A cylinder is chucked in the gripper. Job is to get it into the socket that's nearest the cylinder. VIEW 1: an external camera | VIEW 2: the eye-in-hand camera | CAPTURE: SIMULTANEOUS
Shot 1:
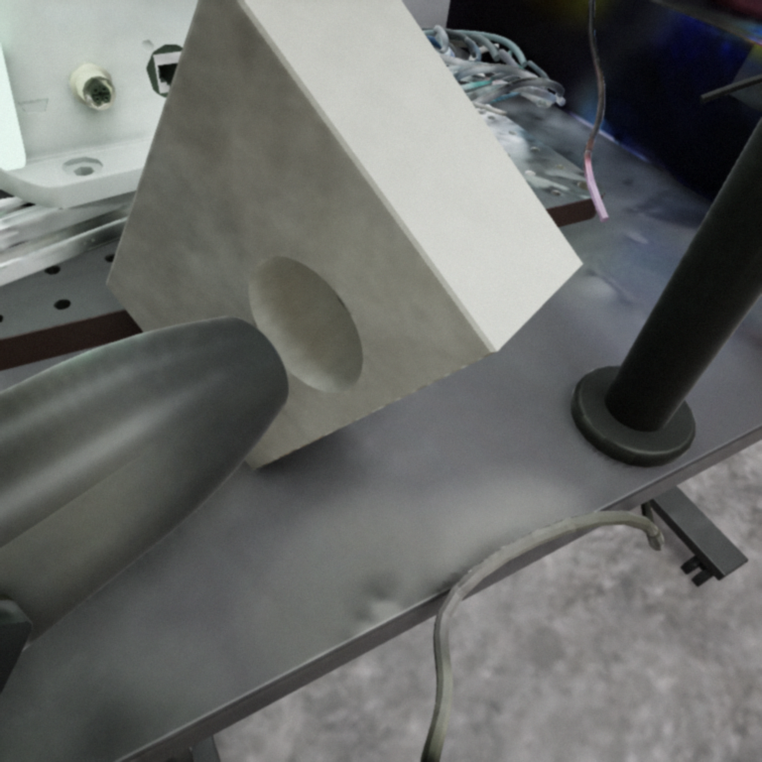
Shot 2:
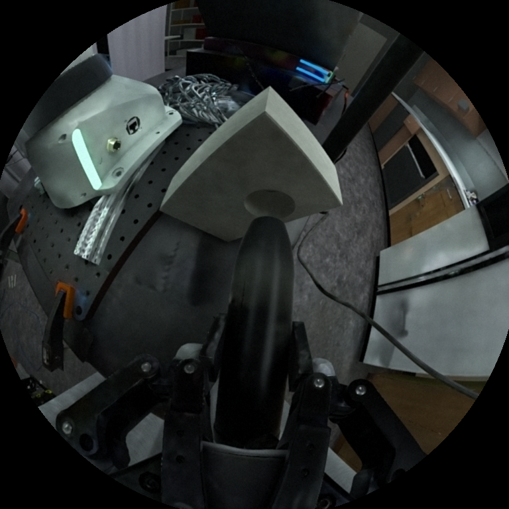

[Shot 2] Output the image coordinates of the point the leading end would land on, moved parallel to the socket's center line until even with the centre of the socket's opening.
[269, 205]

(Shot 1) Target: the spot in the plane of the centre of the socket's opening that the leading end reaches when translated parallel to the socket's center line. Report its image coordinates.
[302, 328]

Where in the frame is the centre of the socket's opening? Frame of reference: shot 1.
[302, 328]

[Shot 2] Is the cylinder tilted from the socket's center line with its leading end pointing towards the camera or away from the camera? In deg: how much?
Away, 3.0°

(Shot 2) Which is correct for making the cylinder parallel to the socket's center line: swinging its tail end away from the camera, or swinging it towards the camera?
Away

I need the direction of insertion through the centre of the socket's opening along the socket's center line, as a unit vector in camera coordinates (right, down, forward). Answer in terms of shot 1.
[0.61, -0.53, 0.59]

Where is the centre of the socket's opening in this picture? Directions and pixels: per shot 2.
[269, 205]

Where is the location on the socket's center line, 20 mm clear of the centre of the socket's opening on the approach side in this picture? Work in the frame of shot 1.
[243, 369]

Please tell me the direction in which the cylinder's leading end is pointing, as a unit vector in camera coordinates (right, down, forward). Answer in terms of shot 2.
[0.10, -0.92, 0.39]

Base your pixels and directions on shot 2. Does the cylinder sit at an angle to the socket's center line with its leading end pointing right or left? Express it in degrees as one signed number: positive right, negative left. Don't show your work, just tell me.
-0.8

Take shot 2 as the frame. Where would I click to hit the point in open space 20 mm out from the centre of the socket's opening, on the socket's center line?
[267, 228]

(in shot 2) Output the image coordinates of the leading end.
[267, 224]

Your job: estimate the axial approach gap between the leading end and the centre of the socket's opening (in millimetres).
16.6 mm

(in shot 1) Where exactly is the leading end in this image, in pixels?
[254, 362]

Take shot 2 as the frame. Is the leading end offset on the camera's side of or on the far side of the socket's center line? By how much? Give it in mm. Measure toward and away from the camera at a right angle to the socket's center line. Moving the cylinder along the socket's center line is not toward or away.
Far side, 0.1 mm

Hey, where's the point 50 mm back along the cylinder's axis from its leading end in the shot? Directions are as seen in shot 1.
[49, 492]
